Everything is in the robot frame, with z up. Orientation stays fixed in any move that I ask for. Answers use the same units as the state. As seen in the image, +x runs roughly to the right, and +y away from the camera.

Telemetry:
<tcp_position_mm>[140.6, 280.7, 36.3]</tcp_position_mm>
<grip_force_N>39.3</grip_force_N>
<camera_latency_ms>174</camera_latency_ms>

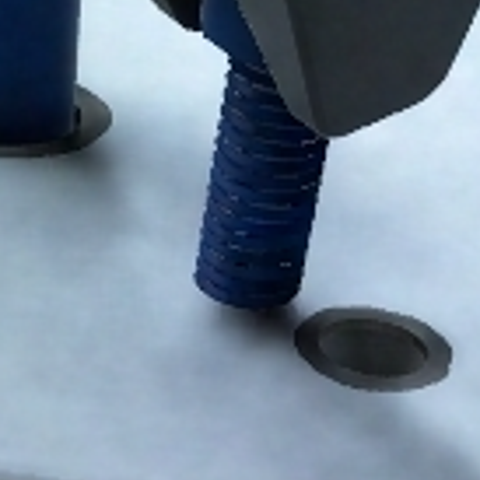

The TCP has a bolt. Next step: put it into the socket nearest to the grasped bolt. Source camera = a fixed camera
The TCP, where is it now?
[140.6, 280.7, 36.3]

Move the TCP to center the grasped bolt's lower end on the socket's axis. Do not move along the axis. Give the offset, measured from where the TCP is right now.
[10.7, -2.5, 0.0]
